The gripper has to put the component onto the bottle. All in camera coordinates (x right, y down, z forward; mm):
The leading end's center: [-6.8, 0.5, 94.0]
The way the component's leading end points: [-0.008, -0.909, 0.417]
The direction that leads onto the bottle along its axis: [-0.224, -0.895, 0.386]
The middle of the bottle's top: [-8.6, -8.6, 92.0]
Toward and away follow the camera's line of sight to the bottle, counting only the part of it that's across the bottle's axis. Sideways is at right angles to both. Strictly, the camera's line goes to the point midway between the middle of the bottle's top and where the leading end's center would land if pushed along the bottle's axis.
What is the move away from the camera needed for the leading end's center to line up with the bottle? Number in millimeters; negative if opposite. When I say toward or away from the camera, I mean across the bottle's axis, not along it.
-5
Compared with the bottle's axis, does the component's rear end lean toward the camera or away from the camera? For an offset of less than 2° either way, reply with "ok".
ok
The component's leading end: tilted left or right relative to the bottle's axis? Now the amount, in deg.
right, 12°
